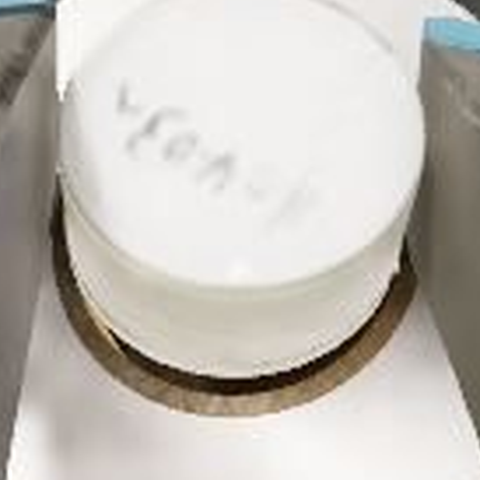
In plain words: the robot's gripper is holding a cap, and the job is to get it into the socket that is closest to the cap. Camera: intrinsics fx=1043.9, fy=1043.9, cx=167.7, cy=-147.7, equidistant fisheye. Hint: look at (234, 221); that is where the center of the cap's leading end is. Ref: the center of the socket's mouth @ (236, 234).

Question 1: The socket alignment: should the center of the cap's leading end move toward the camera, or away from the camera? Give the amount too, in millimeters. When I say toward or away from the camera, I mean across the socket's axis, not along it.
0 mm

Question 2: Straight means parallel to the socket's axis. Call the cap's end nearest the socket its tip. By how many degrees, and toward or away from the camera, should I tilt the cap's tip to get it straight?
7 degrees, away from the camera.

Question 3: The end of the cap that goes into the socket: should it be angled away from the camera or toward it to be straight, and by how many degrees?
Away from the camera, 7°

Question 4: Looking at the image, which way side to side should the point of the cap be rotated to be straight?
Right

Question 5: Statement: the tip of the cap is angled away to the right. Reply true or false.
false
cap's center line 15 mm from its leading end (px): (238, 159)
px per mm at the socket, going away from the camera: 7.4
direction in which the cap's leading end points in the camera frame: [0.02, 0.73, 0.68]
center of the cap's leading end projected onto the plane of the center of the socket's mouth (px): (238, 233)
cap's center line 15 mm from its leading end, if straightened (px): (222, 178)
